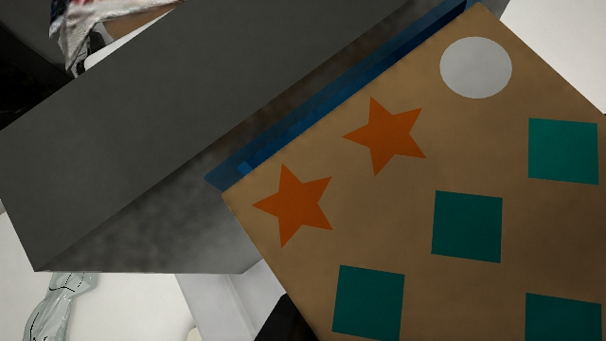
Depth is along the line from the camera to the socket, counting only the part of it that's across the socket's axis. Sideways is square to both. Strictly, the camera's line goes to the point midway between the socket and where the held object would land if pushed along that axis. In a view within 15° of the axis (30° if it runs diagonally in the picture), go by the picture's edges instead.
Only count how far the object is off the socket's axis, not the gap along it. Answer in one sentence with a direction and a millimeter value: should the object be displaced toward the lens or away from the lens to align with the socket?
It should be displaced 11.9 mm away from the lens.
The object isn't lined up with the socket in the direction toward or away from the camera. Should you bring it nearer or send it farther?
Farther
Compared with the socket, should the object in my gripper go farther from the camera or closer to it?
It should go farther from the camera.
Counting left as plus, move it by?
-2.5 mm
